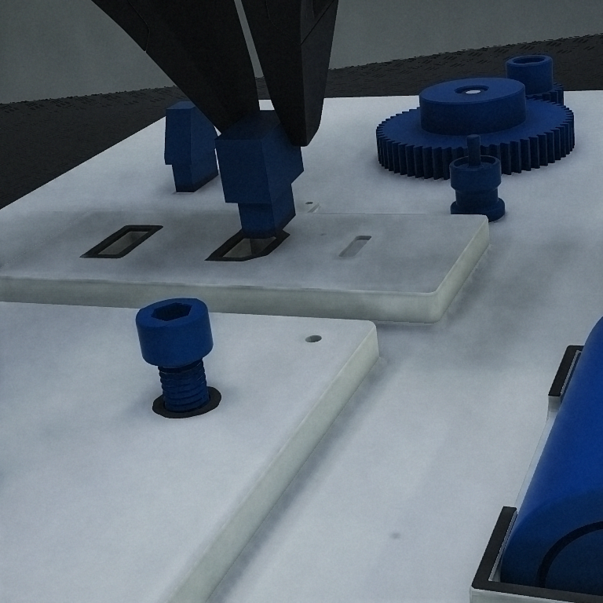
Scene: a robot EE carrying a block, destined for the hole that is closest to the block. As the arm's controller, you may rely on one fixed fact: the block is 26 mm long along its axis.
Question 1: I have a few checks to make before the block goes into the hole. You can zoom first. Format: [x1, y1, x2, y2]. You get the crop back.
[170, 60, 400, 290]
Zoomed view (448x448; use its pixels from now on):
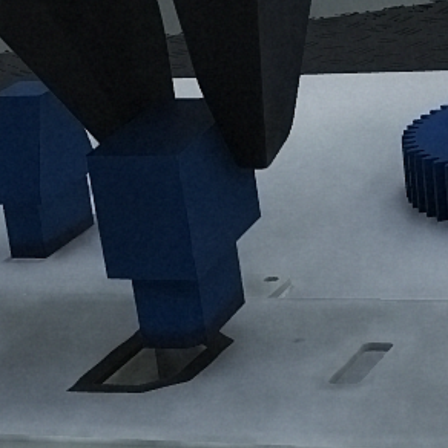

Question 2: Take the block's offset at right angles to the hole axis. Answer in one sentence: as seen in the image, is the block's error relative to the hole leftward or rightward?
Its error is rightward.

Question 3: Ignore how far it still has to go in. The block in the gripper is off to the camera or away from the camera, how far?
To the camera, 2 mm.

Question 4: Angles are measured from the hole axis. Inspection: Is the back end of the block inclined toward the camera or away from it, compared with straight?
The back end is inclined 4° toward the camera.

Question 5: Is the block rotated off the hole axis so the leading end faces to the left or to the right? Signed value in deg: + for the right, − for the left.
1

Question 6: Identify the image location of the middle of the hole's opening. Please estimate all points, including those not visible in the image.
[157, 358]

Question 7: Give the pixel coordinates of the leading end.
[197, 321]

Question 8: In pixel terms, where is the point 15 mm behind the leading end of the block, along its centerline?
[180, 210]

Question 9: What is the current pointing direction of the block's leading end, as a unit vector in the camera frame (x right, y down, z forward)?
[0.13, 0.89, 0.44]

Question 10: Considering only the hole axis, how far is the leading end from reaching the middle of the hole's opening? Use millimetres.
5 mm

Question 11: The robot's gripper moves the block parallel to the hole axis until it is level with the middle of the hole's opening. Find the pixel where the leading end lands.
[202, 358]

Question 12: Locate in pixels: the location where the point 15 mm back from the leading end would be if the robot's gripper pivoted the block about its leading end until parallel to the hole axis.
[182, 207]
